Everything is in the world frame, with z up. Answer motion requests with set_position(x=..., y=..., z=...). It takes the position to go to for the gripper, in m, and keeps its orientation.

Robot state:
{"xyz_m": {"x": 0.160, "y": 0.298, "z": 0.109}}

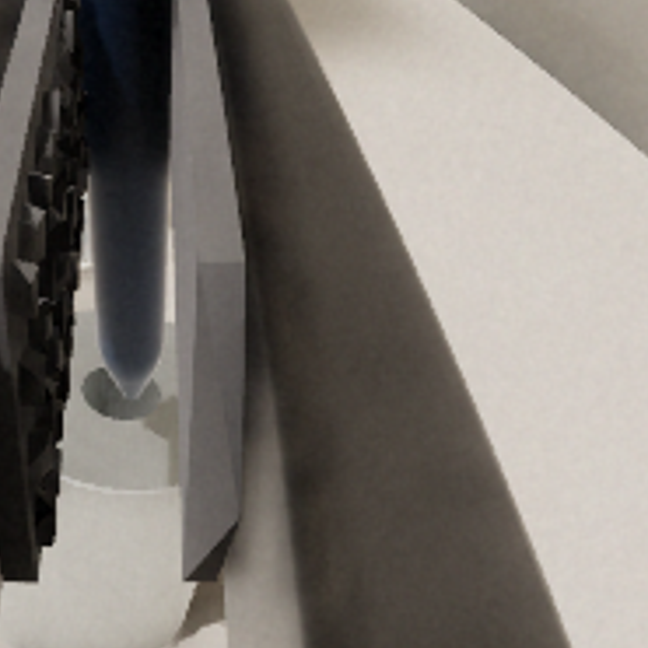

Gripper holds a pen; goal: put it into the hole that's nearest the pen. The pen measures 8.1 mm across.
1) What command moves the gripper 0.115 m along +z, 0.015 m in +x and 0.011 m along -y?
set_position(x=0.175, y=0.287, z=0.224)
